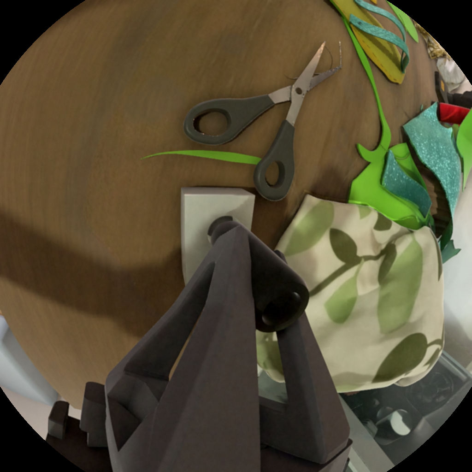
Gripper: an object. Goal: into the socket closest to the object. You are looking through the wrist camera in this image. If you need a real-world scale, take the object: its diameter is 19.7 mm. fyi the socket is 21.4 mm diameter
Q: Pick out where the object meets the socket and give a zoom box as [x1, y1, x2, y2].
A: [120, 140, 310, 330]
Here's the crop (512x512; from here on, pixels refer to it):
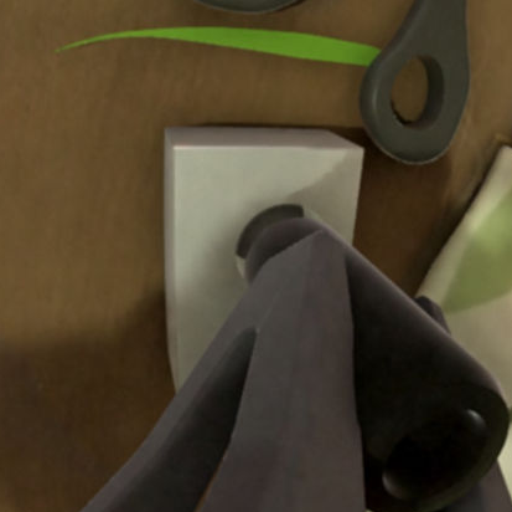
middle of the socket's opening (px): (283, 250)
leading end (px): (293, 265)
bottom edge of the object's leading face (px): (295, 311)
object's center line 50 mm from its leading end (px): (418, 432)
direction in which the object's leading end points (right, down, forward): [-0.30, -0.34, 0.89]
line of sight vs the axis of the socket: 29°
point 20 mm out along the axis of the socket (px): (314, 291)
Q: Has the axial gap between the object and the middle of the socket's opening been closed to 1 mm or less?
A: no
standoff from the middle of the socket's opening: 16.3 mm
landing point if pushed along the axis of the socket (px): (270, 234)
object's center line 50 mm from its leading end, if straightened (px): (429, 449)
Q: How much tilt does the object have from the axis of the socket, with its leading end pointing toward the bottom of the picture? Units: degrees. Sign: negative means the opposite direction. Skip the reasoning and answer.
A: 4
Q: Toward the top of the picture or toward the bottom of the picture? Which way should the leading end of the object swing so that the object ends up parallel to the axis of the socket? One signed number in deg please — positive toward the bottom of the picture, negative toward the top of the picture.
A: -4
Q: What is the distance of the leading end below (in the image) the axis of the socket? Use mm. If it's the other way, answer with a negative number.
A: -4.2
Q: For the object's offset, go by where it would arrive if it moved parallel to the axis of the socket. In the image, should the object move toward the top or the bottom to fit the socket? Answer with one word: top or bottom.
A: bottom
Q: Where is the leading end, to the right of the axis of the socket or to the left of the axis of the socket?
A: left
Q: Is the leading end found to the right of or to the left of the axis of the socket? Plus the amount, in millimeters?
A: left, 2.8 mm
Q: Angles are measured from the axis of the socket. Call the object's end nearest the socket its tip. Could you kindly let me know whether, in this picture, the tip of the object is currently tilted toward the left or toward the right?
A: The tip is tilted toward the right.
